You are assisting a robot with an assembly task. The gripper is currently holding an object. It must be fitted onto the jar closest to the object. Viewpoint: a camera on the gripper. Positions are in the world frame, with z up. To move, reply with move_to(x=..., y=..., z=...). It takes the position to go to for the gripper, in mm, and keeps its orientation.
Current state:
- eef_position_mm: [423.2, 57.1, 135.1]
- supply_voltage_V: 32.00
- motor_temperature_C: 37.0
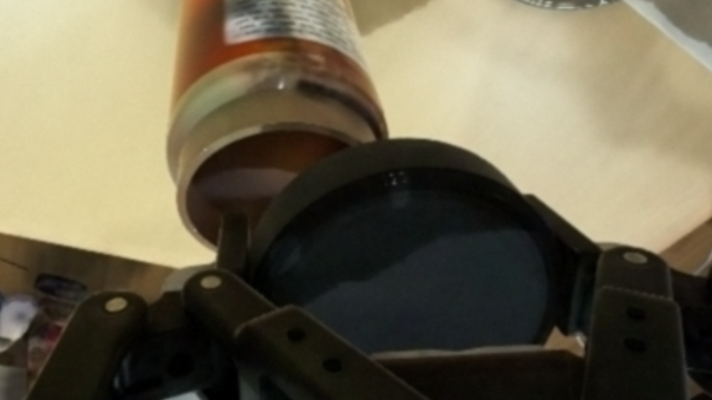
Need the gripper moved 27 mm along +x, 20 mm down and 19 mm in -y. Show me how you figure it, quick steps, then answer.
Now at [423.2, 57.1, 135.1]
Move by [27.0, -19.0, -20.0]
x: 423.2 + 27.0 = 450.2
y: 57.1 - 19.0 = 38.1
z: 135.1 - 20.0 = 115.1
So: move_to(x=450.2, y=38.1, z=115.1)

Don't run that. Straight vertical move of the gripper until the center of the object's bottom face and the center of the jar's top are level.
move_to(x=423.2, y=57.1, z=100.1)
